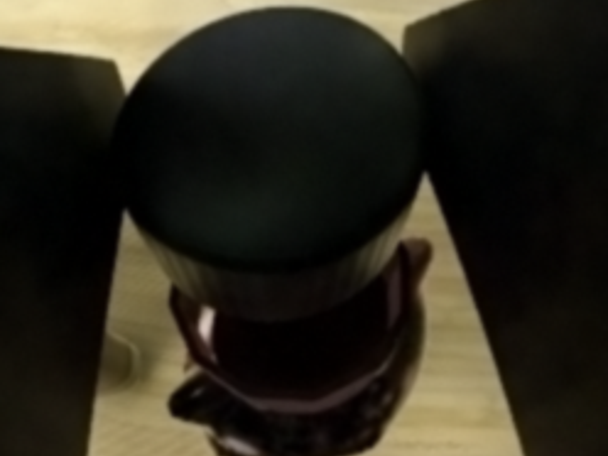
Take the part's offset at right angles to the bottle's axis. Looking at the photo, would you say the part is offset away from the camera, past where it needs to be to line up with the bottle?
Yes
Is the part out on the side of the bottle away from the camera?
Yes
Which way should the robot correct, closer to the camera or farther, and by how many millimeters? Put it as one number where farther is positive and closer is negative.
-13 mm
